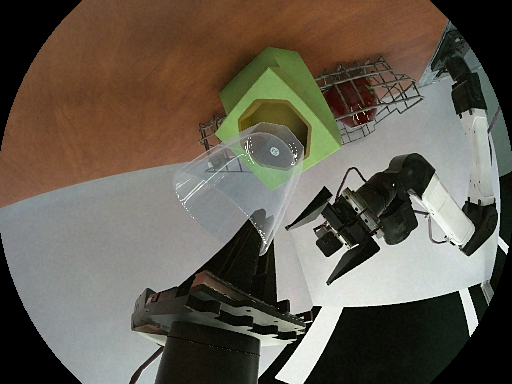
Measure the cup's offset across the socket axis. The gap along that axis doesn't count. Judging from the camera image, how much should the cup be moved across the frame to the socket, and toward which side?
7.7 mm toward the left

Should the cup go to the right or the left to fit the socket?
It should go to the left.

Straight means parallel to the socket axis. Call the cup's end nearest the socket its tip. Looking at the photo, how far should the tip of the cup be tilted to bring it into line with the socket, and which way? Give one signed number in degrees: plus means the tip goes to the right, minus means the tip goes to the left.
-8°

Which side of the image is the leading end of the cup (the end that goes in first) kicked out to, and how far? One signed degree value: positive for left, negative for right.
-8°

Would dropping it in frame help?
No

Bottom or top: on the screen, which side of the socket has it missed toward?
bottom

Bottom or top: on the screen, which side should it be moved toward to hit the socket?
top

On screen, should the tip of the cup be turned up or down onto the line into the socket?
down

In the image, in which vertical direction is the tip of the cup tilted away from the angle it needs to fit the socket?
Up

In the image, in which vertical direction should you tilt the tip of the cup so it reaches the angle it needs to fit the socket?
Down
